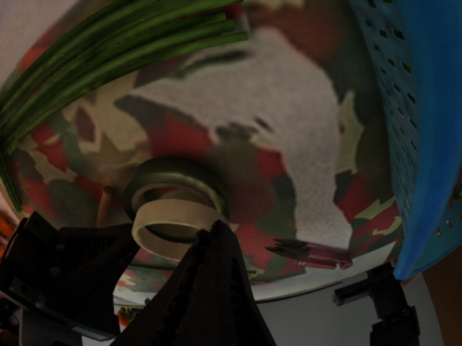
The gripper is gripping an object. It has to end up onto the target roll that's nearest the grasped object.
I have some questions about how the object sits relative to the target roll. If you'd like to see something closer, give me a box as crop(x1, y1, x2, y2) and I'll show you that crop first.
crop(90, 120, 310, 340)
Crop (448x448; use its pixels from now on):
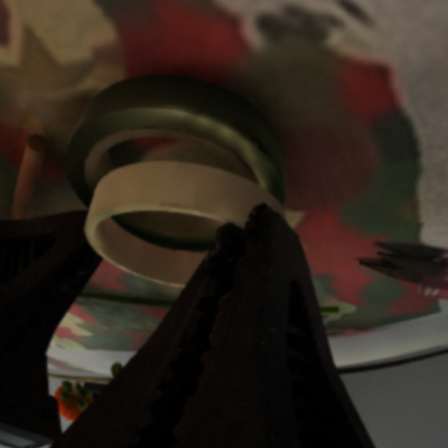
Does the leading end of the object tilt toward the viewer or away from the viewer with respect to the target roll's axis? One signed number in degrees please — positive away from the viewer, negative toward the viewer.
-6
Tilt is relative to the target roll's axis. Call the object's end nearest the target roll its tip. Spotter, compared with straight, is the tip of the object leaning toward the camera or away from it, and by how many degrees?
Toward the camera, 6°
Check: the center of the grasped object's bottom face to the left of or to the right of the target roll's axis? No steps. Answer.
Right
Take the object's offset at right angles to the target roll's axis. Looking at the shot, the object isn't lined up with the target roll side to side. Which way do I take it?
Left
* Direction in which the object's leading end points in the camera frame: [0.00, -0.72, 0.70]
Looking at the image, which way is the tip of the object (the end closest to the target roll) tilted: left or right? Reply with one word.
left
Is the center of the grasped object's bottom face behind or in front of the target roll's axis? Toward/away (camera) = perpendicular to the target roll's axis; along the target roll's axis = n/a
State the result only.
In front
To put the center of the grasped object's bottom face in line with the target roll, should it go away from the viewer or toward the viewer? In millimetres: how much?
4 mm away
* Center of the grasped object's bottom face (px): x=189, y=218
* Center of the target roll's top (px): x=171, y=194
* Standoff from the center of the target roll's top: 9 mm
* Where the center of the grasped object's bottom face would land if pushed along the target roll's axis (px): x=193, y=191
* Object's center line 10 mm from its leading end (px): x=184, y=254
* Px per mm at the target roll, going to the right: 3.6
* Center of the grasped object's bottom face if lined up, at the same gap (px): x=165, y=221
